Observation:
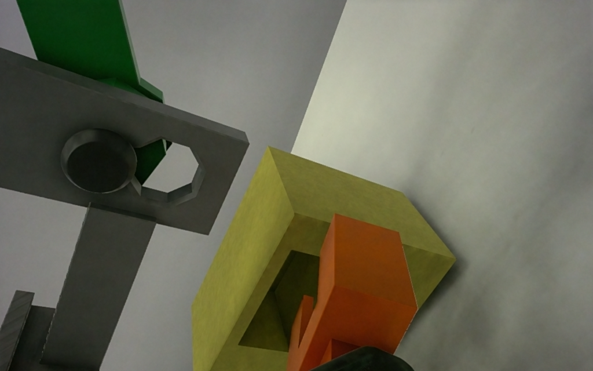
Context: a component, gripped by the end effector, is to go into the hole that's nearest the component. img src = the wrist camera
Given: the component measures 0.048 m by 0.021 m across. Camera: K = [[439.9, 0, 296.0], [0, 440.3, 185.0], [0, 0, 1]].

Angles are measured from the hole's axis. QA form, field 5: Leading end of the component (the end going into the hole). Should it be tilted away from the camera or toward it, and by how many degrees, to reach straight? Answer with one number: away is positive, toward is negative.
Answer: -10.9°
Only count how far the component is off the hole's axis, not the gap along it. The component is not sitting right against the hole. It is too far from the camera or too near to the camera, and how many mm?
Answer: Too near to the camera, by 24.2 mm.
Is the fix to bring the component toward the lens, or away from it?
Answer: Away from the lens, 24.2 mm.
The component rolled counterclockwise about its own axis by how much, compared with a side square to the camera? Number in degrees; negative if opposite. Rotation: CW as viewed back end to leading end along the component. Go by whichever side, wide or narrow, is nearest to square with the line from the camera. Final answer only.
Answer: -19.5
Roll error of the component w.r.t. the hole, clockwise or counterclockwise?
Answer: Counterclockwise
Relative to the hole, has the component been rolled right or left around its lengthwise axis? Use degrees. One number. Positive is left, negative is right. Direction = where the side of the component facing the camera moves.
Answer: 9.8
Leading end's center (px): (342, 282)
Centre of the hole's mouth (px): (290, 305)
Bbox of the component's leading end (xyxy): [291, 212, 399, 342]
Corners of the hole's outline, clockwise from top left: (291, 249), (346, 263), (289, 352), (237, 345)
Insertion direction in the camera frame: [-0.22, -0.51, 0.83]
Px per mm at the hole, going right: 2.5
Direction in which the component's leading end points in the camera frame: [0.08, -0.42, 0.90]
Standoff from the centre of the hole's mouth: 20.4 mm
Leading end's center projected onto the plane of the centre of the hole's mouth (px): (324, 243)
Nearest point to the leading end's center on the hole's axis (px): (302, 347)
